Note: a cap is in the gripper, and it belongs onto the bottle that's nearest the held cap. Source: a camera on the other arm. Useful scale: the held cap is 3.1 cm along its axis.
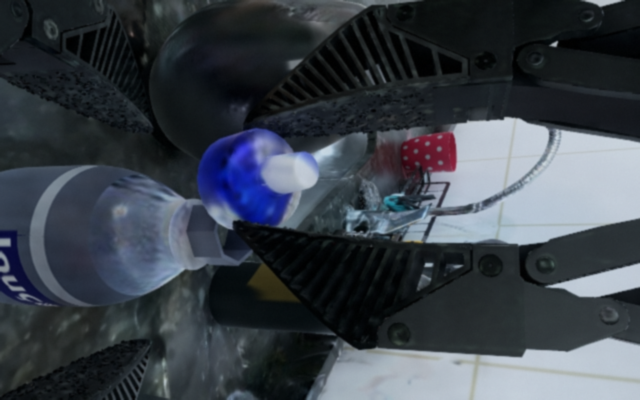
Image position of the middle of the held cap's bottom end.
(237, 183)

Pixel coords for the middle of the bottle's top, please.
(237, 229)

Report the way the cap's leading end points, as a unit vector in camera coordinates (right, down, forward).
[-0.74, 0.10, 0.66]

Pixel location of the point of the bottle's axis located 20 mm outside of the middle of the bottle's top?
(287, 228)

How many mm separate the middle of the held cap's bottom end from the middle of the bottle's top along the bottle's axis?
8 mm

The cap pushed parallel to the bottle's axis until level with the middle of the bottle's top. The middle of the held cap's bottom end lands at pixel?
(217, 185)

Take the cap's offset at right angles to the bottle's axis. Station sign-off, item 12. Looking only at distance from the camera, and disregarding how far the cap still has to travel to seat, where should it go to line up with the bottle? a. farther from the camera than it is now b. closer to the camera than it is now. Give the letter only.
a

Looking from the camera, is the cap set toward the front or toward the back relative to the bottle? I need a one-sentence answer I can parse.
It is set toward the front.

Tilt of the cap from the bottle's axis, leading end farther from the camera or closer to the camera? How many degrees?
farther, 15°

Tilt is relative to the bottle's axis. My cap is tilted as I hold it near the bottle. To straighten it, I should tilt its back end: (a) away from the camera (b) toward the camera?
a

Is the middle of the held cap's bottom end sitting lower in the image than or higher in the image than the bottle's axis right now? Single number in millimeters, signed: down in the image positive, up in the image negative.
-15

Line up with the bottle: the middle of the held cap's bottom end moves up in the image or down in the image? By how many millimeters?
down, 15 mm

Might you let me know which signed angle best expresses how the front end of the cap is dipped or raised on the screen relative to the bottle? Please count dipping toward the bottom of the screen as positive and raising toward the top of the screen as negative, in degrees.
+4°
